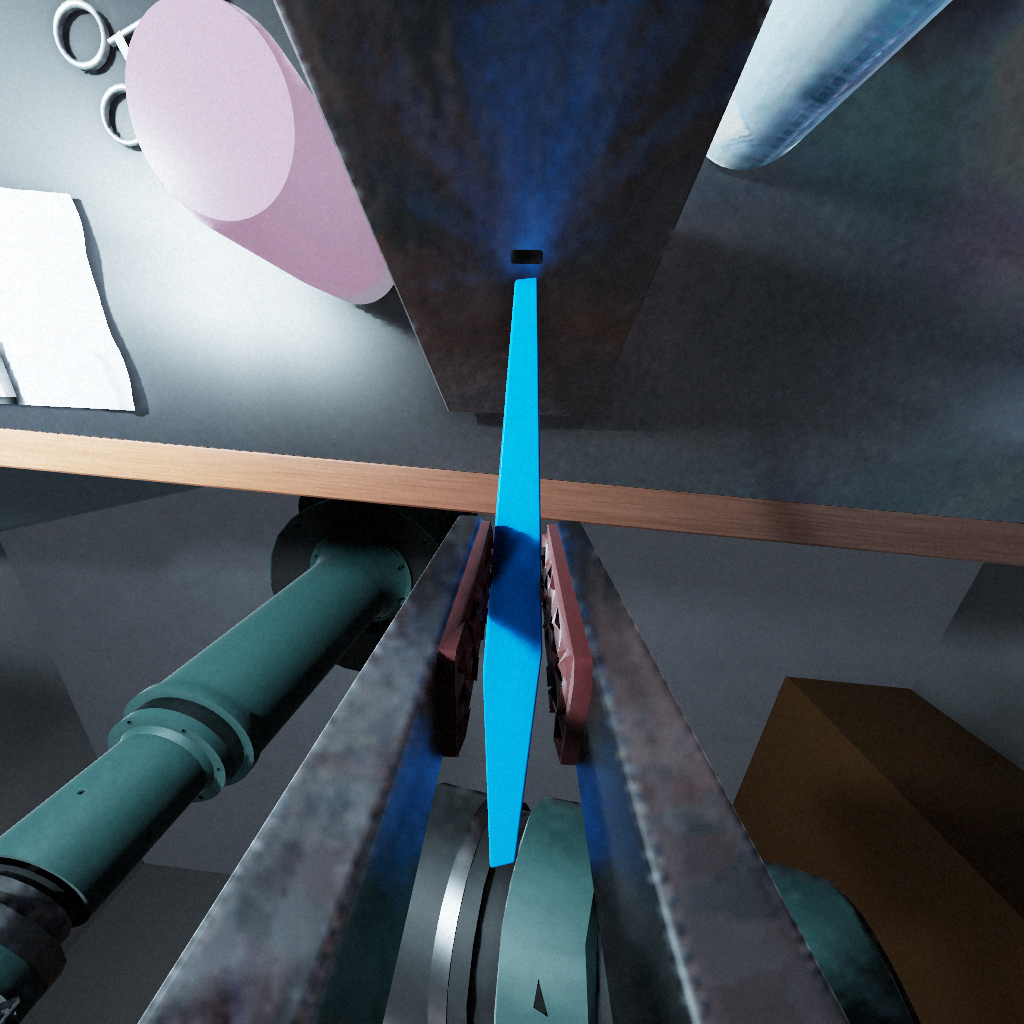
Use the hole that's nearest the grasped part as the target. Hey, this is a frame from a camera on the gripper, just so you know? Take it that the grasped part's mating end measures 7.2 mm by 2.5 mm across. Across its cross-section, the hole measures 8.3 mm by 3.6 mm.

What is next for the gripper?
Tilt the grasped part's rear end 5.0 deg closer to the camera, pivoting on its leading end. Turn it 2.8 deg counterclockwise, as seen from its rear end. Move the grasped part 5 mm closer to the camera. Then guide it straight in.
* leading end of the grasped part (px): (526, 280)
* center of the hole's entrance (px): (526, 257)
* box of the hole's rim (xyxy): [510, 249, 543, 264]
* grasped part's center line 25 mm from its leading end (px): (523, 366)
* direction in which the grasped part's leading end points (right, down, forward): [0.04, -0.99, 0.13]
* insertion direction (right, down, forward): [0.06, -0.97, 0.22]
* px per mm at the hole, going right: 3.9
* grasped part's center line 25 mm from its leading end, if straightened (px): (521, 360)
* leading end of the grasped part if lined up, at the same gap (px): (526, 262)
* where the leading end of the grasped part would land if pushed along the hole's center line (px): (526, 275)
